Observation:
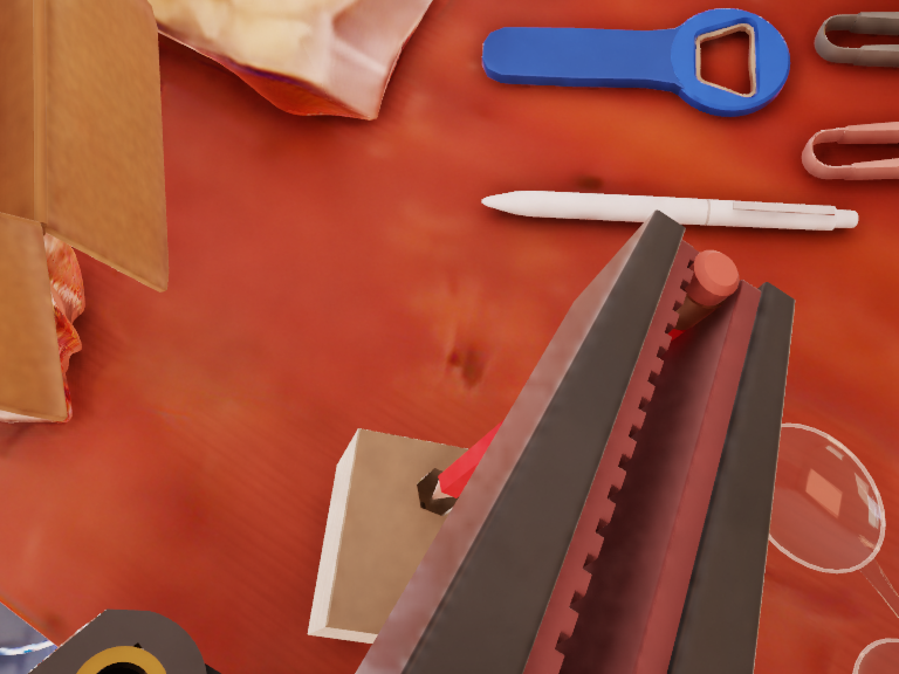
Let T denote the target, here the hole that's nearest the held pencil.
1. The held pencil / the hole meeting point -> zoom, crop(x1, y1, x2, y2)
crop(340, 470, 460, 590)
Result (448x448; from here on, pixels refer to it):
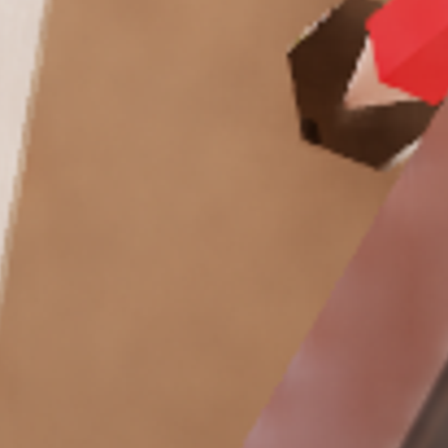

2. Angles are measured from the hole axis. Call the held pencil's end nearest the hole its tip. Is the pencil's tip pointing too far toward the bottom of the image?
Yes

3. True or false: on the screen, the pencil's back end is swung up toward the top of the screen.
True

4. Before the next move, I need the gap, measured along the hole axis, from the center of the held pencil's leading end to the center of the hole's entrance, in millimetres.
4.6

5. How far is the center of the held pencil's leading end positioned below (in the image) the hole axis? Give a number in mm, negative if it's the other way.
+2.7

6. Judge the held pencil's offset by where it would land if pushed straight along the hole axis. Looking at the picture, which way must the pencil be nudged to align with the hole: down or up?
Up

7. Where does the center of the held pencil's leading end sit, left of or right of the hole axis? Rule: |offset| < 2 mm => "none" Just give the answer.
Left

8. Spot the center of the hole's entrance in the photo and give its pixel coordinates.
(369, 81)

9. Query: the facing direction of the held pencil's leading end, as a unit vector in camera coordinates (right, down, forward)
[-0.29, 0.39, 0.87]

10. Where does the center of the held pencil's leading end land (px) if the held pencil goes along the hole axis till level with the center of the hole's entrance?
(331, 116)

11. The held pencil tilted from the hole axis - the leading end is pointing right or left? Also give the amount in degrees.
3° left

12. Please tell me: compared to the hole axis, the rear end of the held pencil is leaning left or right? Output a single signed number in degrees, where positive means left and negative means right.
-3

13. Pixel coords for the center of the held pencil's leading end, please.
(346, 104)
